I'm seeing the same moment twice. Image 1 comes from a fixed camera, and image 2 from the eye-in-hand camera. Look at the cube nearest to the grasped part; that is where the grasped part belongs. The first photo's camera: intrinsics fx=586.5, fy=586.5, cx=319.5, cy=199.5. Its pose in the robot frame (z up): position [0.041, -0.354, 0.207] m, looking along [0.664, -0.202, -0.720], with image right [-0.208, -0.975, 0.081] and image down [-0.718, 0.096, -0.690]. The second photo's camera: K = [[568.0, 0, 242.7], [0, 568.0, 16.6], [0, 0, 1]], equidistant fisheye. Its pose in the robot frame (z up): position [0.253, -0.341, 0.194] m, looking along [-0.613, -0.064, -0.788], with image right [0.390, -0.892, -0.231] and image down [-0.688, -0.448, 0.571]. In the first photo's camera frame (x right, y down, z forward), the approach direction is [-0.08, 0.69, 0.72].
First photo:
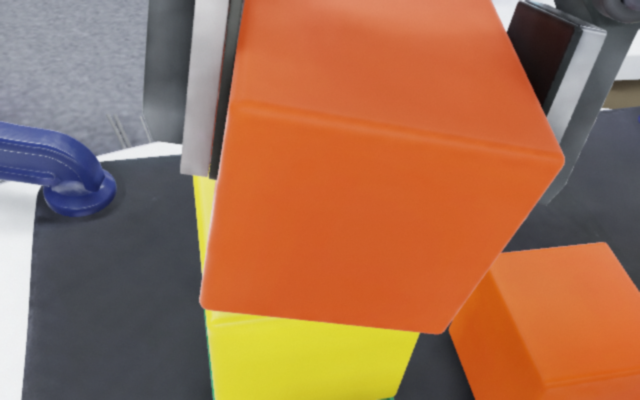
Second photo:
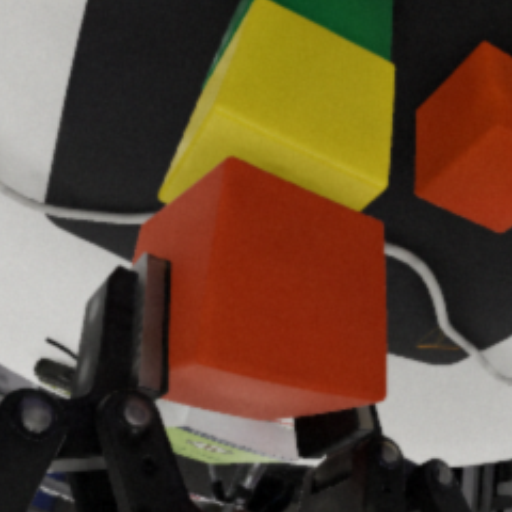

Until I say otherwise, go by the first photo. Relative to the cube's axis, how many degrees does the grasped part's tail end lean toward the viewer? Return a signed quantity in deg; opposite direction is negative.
-1
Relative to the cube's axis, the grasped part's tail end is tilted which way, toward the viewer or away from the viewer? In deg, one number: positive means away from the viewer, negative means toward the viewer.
1
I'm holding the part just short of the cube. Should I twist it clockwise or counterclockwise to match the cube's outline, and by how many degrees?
Counterclockwise, 11 degrees.
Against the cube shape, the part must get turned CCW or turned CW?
CCW
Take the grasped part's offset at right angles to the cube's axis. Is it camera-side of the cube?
Yes.
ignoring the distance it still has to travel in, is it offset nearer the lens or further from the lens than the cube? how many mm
nearer the lens, 5.3 mm
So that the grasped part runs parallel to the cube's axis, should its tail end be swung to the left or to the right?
Left
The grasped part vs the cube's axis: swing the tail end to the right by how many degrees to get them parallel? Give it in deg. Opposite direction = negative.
-9
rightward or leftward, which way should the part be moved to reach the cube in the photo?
leftward
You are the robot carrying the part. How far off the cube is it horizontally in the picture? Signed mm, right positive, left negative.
+4.2 mm
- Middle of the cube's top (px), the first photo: (304, 223)
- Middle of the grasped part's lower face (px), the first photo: (321, 230)
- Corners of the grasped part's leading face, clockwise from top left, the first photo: (221, 140), (410, 170), (443, 338), (197, 313)
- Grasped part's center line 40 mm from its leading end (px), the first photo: (373, 86)
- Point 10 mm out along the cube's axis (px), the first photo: (307, 194)
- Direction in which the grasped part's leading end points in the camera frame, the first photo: [-0.23, 0.68, 0.70]
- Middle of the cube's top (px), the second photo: (262, 197)
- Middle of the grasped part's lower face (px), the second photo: (257, 224)
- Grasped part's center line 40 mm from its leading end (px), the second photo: (241, 362)
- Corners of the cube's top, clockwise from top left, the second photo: (213, 106), (390, 188), (299, 263), (154, 201)
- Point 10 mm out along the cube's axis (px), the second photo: (254, 227)
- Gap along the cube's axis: 4.5 mm
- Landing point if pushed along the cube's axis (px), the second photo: (261, 211)
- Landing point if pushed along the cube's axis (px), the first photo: (320, 242)
